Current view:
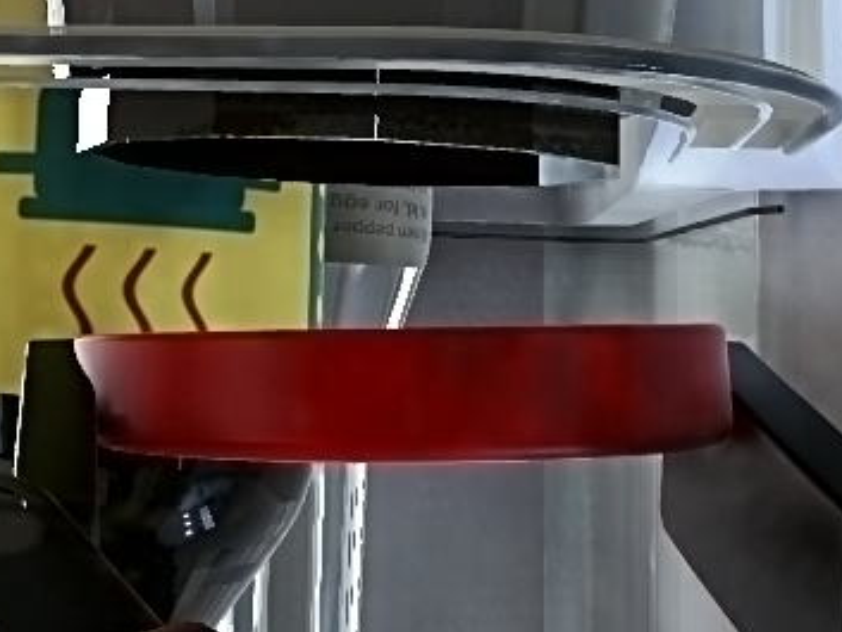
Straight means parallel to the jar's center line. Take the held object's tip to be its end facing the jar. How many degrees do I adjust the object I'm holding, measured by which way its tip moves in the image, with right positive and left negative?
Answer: 5°

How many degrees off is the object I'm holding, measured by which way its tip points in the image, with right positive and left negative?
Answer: -5°

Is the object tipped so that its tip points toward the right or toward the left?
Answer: Its tip points toward the left.

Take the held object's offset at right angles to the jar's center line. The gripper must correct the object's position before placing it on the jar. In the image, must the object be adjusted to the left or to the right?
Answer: To the left

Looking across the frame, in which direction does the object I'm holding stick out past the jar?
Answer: To the right.

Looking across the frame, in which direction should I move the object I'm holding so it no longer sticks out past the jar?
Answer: To the left.
